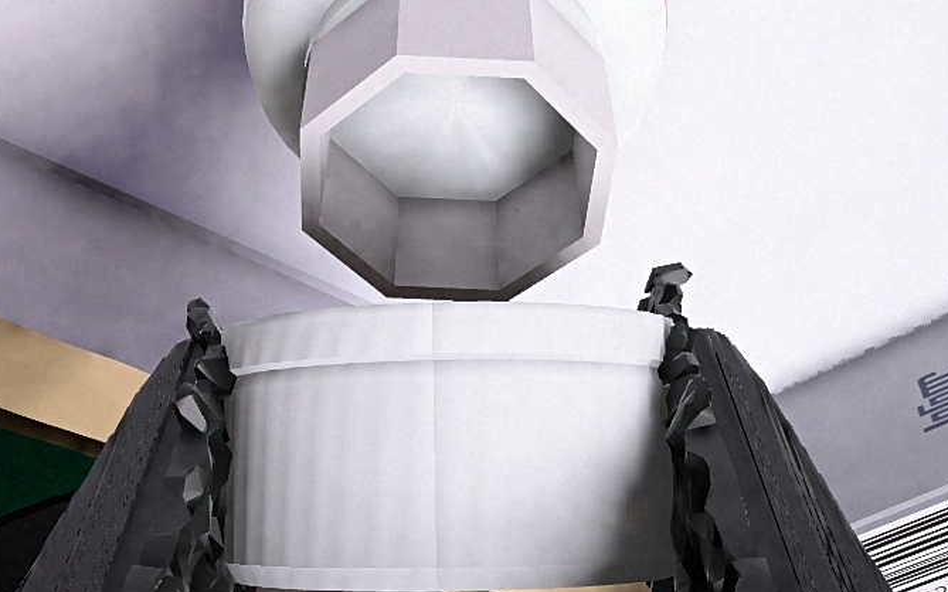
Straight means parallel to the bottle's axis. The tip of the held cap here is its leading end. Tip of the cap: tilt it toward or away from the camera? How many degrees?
Away, 38°
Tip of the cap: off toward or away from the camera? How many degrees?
Toward, 38°
